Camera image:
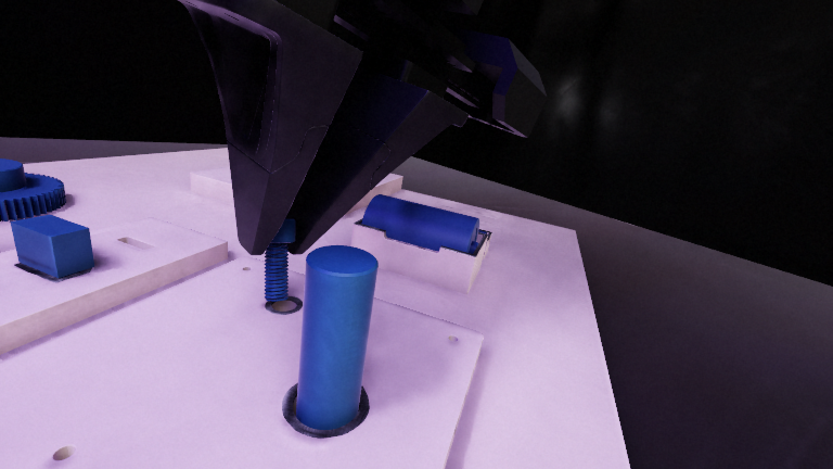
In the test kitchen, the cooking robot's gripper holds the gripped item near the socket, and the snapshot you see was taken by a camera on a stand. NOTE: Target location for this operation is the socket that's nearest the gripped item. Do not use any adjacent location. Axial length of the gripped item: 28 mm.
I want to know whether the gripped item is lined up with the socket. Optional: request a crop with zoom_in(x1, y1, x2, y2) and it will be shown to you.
zoom_in(210, 200, 320, 310)
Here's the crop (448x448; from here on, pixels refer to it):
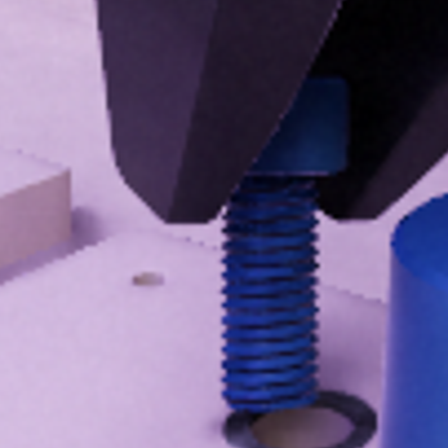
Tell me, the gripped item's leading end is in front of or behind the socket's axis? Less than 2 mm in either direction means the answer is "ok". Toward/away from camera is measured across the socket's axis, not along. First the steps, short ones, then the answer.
Lower end at (269, 400), socket at (302, 424)
Gap along the axis ≈ 3.3 mm
Pushed straight in, it lands at (268, 433)
Its miss has a component of 7.9 px toward the viewer
Scale that way ≈ 6.02 px/mm
Offset = 7.9 / 6.02 = 1.3 mm
Answer: ok
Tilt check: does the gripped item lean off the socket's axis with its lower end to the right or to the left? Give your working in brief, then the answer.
Lower end at (269, 400)
20 mm back along its center line: (270, 172)
If it were straight, that would be at (277, 190)
The difference has a component of 8.9 px to the left
At about 12.66 px/mm, that's 8.9 / 12.66 = 0.7 mm
Its back end leans asin(0.7 / 20) = 2° that way, so its lower end points to the right
Answer: right
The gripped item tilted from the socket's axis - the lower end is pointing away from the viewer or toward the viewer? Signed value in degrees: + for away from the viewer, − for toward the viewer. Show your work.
If it were straight, the gripped item would be seen about 59° from end-on
It's seen about 78° from end-on
Its back end leans 78 - 59 = 19° away from the viewer, so its lower end points toward the viewer
Answer: -19
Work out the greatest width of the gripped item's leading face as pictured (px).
100 px
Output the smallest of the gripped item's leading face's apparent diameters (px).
20 px
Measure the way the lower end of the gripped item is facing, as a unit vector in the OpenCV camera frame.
[-0.02, 1.00, 0.05]
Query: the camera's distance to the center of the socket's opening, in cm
14.7 cm
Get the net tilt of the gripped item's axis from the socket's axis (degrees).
19°
